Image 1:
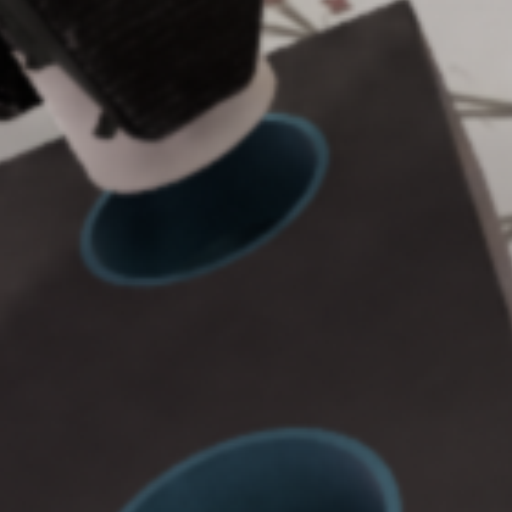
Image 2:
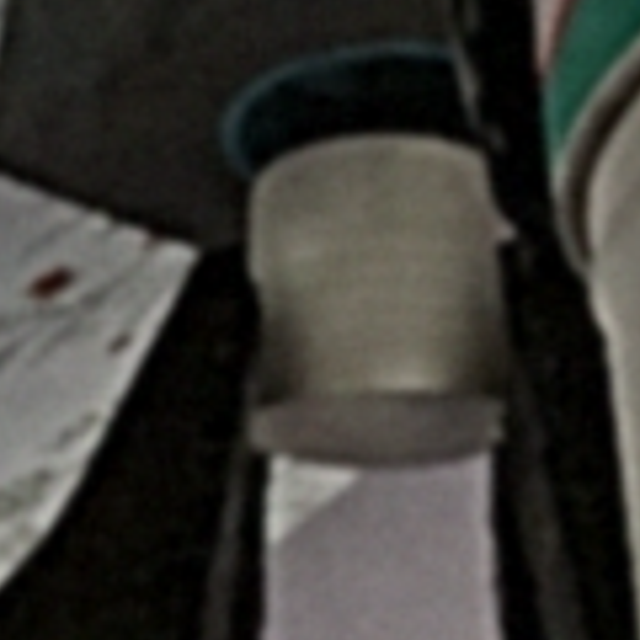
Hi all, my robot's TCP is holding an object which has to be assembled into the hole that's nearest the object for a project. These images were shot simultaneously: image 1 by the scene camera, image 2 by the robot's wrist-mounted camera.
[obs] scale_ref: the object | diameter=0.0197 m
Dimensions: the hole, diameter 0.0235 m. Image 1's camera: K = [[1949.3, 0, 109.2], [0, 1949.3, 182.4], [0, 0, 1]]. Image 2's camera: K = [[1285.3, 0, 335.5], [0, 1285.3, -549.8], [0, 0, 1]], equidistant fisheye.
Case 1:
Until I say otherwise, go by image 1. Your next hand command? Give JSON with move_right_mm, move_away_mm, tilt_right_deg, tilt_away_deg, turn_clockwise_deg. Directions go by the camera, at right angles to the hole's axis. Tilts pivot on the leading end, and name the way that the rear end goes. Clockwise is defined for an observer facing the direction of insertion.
{"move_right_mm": -1.4, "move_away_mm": -1.2, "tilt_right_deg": 3, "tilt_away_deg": -2, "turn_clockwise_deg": 0}
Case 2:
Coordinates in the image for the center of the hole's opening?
(202, 196)
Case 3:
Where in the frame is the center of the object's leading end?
(181, 125)
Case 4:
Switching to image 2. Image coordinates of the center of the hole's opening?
(379, 135)
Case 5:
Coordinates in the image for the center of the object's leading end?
(381, 196)
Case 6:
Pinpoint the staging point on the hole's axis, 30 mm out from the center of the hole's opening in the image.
(411, 469)
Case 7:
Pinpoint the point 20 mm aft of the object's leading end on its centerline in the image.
(385, 430)
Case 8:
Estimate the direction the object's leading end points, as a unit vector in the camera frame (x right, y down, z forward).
[0.01, -0.47, 0.88]
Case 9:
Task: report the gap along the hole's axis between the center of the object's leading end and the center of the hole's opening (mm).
7 mm
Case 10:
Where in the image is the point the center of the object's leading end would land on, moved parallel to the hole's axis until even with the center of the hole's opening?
(374, 124)
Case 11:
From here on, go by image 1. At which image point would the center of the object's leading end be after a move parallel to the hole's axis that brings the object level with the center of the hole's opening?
(211, 184)
